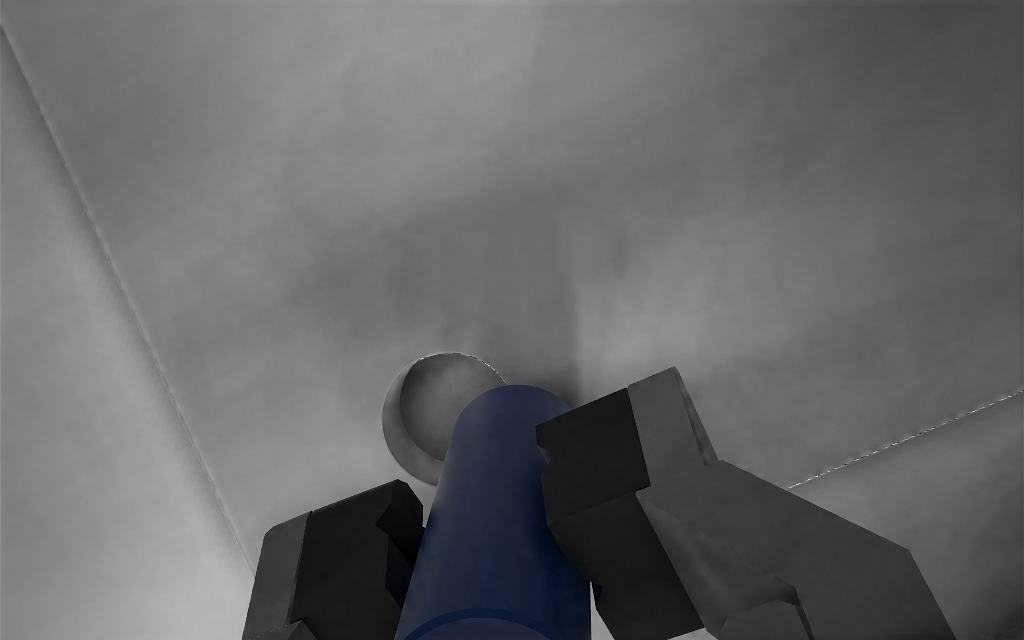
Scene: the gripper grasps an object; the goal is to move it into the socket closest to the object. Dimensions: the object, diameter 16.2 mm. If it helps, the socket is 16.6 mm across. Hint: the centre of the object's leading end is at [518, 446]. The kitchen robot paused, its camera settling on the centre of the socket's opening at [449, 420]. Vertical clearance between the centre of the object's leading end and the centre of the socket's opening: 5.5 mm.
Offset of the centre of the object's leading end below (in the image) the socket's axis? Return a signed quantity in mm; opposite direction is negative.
2.2
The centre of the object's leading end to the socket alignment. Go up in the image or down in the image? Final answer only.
up
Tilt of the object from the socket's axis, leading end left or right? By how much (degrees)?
0°
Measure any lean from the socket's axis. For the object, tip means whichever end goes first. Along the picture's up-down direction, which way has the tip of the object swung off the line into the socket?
Upward
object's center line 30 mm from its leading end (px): [502, 576]
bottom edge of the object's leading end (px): [519, 508]
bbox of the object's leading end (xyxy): [451, 383, 586, 508]
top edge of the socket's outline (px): [449, 352]
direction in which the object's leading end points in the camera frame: [0.06, -0.29, 0.95]
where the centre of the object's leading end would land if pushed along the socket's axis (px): [520, 438]
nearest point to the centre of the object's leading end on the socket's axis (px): [444, 428]
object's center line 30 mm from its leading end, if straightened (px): [504, 508]
